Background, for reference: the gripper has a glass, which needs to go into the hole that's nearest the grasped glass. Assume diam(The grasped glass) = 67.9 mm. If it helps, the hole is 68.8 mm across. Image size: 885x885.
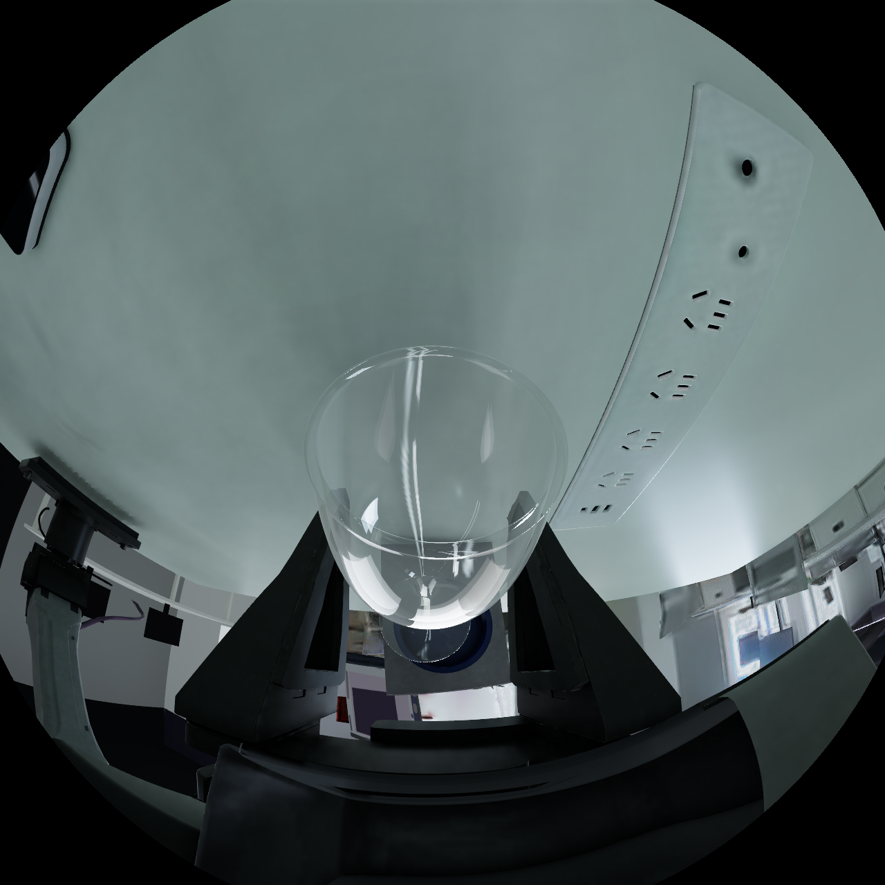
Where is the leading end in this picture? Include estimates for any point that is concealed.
(425, 618)
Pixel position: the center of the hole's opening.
(444, 625)
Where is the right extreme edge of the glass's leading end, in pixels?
(470, 618)
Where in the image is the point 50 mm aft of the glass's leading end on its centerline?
(425, 606)
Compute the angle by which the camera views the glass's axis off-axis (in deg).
9 degrees
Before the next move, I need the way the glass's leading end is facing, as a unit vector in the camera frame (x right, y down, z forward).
[-0.06, 0.63, 0.78]
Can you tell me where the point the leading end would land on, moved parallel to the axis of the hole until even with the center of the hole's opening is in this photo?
(423, 620)
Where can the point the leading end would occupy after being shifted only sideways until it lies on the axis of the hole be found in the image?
(446, 623)
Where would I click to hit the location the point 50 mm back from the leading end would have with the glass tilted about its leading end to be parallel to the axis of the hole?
(434, 608)
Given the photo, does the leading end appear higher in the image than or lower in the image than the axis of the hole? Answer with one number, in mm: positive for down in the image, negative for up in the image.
-3.4
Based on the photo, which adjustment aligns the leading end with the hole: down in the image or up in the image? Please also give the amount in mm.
Down, 3.4 mm
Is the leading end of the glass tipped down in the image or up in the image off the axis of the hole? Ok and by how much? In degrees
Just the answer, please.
Down, 2 degrees
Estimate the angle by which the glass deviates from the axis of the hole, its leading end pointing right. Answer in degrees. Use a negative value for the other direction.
6
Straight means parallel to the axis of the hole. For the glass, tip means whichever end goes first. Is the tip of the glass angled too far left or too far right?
Too far right
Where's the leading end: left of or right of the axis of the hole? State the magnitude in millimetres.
Left, 16.3 mm
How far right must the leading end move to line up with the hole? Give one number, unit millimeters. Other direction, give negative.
16.3
